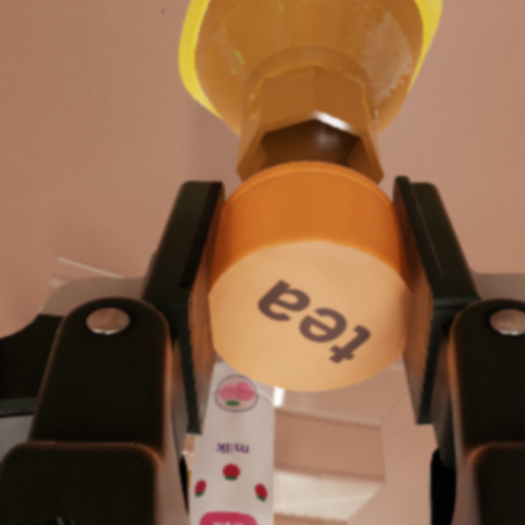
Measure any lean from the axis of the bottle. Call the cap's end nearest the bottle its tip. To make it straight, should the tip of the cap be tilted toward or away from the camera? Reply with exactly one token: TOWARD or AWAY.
TOWARD
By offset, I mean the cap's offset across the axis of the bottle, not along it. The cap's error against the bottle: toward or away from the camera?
Away
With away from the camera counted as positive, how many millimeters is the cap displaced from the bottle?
6 mm
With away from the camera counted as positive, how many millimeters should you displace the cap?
-6 mm
